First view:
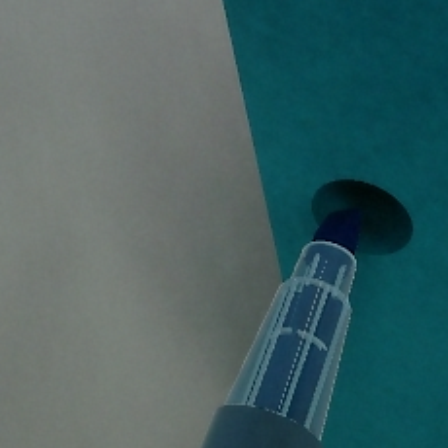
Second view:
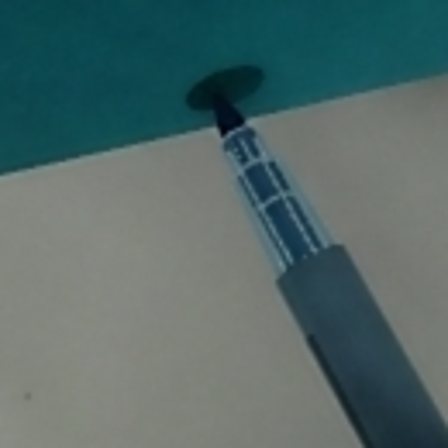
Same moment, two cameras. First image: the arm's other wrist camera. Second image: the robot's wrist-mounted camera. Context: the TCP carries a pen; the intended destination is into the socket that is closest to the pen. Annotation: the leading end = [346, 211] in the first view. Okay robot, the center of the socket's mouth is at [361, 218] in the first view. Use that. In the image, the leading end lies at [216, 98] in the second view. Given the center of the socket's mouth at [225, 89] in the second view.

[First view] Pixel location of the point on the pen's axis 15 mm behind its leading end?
[305, 326]
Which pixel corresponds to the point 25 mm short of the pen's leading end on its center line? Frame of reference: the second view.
[302, 252]
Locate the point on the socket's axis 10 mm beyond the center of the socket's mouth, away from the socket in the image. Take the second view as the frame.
[251, 153]
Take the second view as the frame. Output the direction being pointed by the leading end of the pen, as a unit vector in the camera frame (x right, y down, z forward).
[-0.49, -0.87, 0.11]
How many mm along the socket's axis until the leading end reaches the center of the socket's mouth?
0 mm
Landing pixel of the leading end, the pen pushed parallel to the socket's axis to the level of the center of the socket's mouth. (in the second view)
[215, 96]
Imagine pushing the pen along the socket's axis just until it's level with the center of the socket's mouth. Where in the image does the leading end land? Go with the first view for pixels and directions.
[347, 208]
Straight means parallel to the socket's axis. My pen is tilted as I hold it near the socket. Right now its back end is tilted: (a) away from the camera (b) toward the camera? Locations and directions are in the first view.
a
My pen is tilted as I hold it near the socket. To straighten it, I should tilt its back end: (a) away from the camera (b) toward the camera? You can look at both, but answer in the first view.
b
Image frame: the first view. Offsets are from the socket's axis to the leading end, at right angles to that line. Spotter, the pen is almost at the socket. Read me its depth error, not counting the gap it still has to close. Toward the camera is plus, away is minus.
+1 mm
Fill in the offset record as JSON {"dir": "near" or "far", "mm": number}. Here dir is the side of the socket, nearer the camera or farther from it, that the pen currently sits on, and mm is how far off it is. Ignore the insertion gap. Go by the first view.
{"dir": "near", "mm": 1}
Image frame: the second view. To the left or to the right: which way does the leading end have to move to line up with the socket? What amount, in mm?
2 mm right
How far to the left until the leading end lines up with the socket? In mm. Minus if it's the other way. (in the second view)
-2
